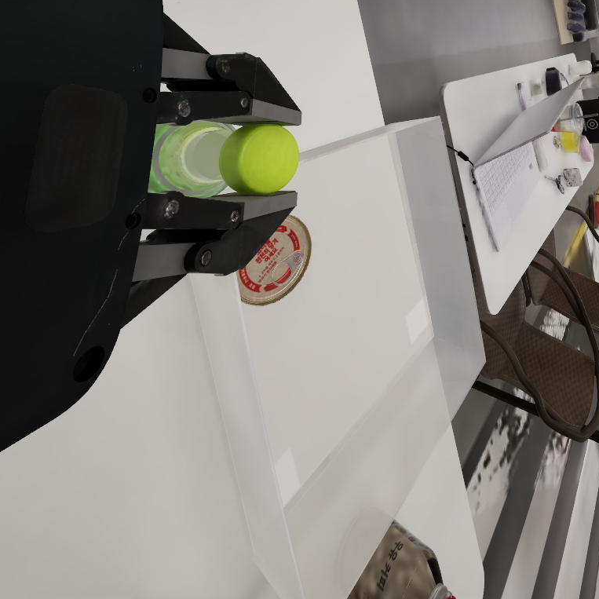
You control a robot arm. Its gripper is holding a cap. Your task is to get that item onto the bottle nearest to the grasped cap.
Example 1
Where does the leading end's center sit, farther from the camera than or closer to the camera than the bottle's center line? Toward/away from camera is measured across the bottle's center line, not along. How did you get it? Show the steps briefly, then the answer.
Leading end at (253, 158), bottle at (221, 154)
Gap along the axis ≈ 40.8 mm
Pushed straight on, it lands at (214, 159)
Its miss has a component of 7.1 px closer to the camera
Scale that way ≈ 2.17 px/mm
Offset = 7.1 / 2.17 = 3.3 mm
So: Closer
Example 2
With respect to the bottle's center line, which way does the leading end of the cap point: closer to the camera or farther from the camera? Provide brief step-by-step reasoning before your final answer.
If it were straight, the cap would be seen about 25° from end-on
It's seen about 35° from end-on
Its tail end leans 35 - 25 = 10° farther from the camera, so its leading end points closer to the camera
So: Closer
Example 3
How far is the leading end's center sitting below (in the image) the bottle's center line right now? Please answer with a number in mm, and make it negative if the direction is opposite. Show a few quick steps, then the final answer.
Leading end at (253, 158), bottle at (221, 154)
Gap along the axis ≈ 40.8 mm
Pushed straight on, it lands at (214, 159)
Its miss has a component of 5.0 px down in the image
Scale that way ≈ 1.98 px/mm
Offset = 5.0 / 1.98 = 2.5 mm
So: +2.5
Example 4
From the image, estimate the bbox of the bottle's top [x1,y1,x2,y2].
[192, 129, 247, 180]
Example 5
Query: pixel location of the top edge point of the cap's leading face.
(255, 124)
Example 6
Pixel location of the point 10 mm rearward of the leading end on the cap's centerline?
(268, 158)
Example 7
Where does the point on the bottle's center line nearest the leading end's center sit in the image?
(261, 152)
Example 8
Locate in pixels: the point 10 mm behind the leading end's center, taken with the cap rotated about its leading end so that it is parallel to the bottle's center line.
(265, 158)
